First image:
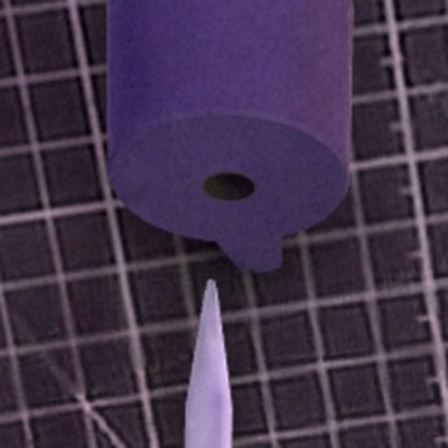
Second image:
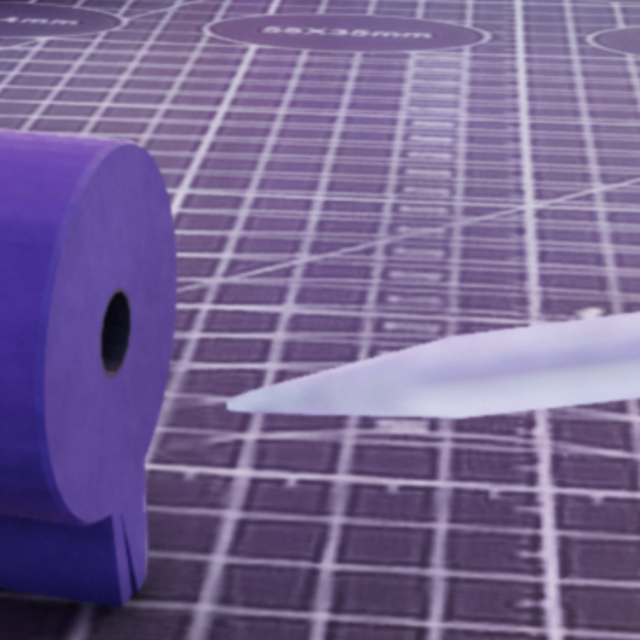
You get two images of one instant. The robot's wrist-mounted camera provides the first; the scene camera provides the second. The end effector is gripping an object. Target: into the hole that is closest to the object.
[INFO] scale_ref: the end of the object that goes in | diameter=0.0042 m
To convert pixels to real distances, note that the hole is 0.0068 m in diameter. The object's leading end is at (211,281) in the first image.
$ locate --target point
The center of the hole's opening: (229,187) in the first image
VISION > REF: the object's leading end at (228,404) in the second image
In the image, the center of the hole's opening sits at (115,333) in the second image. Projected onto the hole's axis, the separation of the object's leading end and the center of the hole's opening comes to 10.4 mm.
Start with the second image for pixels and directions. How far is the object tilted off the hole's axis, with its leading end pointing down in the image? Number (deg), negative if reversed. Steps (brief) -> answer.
Leading end at (228,404)
30 mm back along its center line: (598,360)
If it were straight, that would be at (606,451)
The difference has a component of 89.2 px up in the image
At about 13.3 px/mm, that's 89.2 / 13.3 = 6.7 mm
Its back end leans asin(6.7 / 30) = 13° that way, so its leading end points down in the image
=> +13

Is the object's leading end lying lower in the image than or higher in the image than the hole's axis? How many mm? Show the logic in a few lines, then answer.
Leading end at (228,404), hole at (115,333)
Gap along the axis ≈ 10.4 mm
Pushed straight in, it lands at (106,389)
Its miss has a component of 57.1 px down in the image
Scale that way ≈ 12.24 px/mm
Offset = 57.1 / 12.24 = 4.7 mm
=> lower, 4.7 mm

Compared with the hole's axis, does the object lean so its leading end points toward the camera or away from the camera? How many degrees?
away, 6 degrees
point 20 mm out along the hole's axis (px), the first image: (228,343)
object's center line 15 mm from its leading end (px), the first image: (209,381)
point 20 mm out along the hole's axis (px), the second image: (353,360)
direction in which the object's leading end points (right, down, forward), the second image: [-0.91, 0.13, 0.39]
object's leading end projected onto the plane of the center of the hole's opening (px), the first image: (211,202)

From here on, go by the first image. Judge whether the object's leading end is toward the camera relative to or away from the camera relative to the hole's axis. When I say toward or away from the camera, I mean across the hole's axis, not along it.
away

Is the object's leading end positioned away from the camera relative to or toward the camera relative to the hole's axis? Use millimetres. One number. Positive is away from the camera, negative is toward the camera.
+4.1

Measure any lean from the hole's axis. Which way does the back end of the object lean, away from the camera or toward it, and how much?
Toward the camera, 14 degrees.

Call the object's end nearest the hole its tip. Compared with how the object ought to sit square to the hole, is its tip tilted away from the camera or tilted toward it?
Away from the camera
